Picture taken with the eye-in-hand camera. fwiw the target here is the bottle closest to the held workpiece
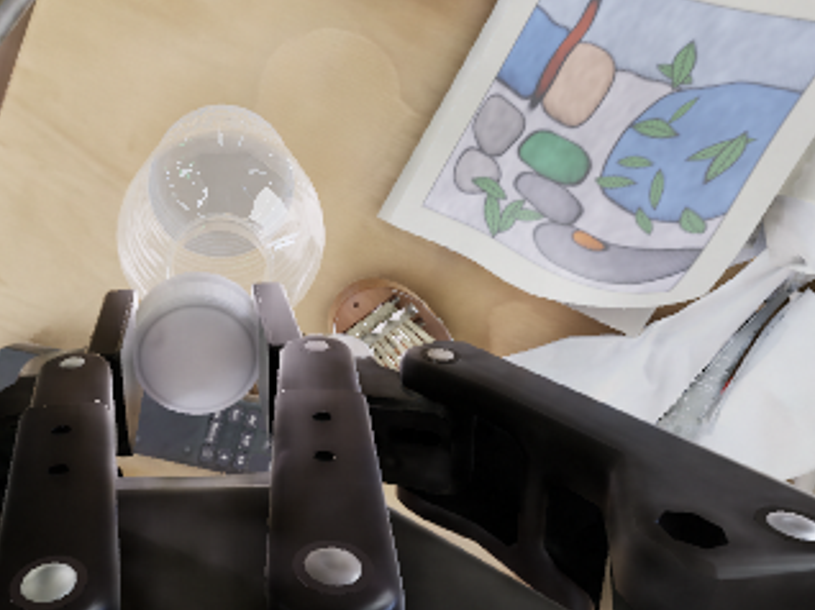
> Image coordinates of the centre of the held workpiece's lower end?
(197, 333)
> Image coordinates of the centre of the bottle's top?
(219, 267)
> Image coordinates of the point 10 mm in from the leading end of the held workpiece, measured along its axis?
(197, 353)
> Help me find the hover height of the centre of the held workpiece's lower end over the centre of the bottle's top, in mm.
30.0 mm
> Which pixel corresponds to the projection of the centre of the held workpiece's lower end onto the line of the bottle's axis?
(218, 305)
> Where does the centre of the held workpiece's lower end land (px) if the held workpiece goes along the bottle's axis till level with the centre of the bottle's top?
(201, 291)
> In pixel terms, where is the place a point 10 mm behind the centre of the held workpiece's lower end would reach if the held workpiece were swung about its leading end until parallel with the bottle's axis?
(195, 350)
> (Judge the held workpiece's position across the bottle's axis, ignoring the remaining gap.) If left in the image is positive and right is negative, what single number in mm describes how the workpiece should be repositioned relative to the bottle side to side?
-4.2 mm
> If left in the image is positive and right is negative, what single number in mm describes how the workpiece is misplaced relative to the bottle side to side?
+4.2 mm
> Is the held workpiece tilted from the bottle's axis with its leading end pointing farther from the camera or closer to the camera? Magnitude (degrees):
Closer, 4°
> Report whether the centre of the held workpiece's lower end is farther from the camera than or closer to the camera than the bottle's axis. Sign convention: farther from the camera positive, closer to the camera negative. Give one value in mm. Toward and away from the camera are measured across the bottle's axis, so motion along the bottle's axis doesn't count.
6.6
